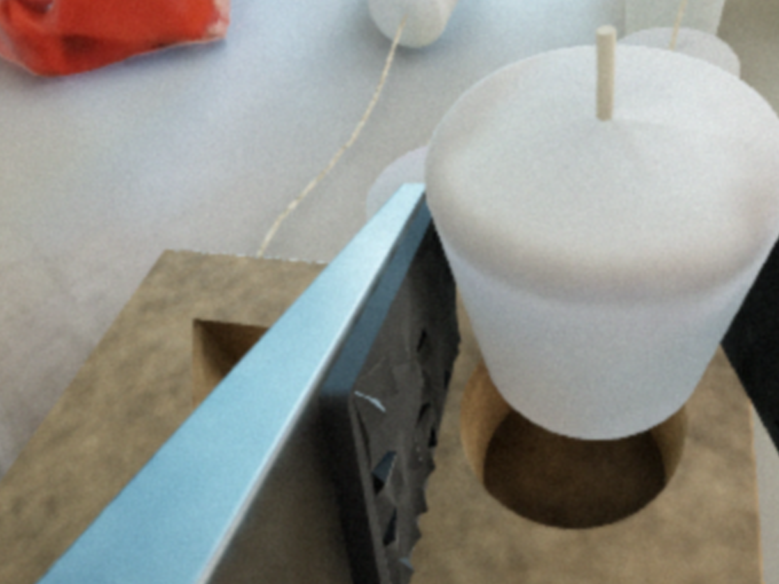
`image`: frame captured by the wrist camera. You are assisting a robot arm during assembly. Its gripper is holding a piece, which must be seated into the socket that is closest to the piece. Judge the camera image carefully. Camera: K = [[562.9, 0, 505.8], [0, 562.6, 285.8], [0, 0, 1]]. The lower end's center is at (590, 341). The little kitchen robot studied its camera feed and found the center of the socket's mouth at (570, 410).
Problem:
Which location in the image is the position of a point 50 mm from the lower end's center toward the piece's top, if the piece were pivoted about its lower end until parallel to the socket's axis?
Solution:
(598, 41)
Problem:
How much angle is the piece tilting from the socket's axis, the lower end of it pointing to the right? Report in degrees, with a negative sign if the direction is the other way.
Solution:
-1
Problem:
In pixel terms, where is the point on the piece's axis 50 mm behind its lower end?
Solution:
(609, 36)
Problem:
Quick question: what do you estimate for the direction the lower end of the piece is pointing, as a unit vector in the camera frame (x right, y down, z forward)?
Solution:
[0.08, 0.61, 0.79]
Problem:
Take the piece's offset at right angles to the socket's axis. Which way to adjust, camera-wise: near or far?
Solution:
Near.
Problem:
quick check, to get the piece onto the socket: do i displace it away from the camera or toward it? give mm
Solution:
toward the camera, 5.8 mm
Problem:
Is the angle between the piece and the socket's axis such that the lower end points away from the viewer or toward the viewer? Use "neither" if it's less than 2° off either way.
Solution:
neither
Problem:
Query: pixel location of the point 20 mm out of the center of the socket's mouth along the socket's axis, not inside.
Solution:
(567, 351)
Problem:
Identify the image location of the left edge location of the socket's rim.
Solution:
(460, 408)
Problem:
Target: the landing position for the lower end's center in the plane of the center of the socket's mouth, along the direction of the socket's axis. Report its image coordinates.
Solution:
(589, 380)
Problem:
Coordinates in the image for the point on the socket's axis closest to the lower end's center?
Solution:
(568, 374)
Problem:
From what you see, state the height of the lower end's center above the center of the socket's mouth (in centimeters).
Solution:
1.30 cm
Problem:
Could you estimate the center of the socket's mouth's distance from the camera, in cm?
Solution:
9.9 cm
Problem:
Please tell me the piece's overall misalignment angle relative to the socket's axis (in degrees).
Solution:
1°
